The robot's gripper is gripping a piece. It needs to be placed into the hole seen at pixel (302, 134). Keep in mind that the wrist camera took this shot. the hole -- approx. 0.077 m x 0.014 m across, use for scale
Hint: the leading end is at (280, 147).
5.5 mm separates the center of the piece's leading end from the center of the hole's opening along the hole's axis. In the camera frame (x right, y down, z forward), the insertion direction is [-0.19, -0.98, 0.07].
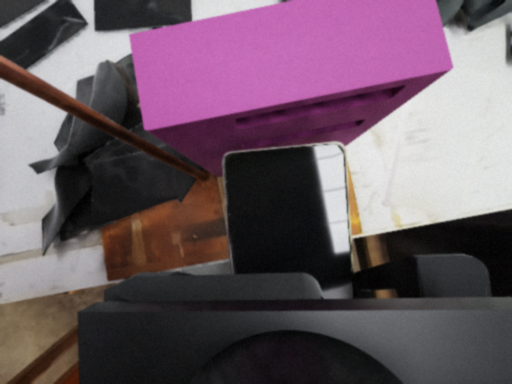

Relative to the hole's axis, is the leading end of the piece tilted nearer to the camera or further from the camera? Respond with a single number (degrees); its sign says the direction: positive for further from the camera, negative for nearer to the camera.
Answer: -5
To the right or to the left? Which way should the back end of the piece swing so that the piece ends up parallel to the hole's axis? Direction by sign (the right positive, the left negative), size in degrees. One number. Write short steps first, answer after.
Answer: Leading end at (280, 147)
50 mm back along its center line: (286, 226)
If it were straight, that would be at (296, 226)
The difference has a component of 10.4 px to the left
At about 1.62 px/mm, that's 10.4 / 1.62 = 6.4 mm
Its back end leans asin(6.4 / 50) = 7° that way, so its leading end points to the right
So: 7
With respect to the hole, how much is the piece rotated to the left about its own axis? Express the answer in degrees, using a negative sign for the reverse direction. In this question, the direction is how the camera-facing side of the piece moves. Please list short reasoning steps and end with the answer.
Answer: Across its leading end, its midline runs from (225, 152) to (339, 141)
Matched to the hole, that would run from (224, 151) to (337, 142)
So it's rolled about 7° to the left
So: 7
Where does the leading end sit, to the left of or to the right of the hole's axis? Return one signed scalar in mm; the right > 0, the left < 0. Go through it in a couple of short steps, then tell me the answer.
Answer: Leading end at (280, 147), hole at (302, 134)
Gap along the axis ≈ 5.5 mm
Pushed straight in, it lands at (278, 138)
Its miss has a component of 23.5 px to the left
Scale that way ≈ 1.62 px/mm
Offset = 23.5 / 1.62 = 14.5 mm
So: -14.5
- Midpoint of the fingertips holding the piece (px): (290, 288)
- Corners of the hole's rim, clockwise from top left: (241, 143), (367, 118), (357, 126), (243, 149)
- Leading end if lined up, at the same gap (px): (303, 143)
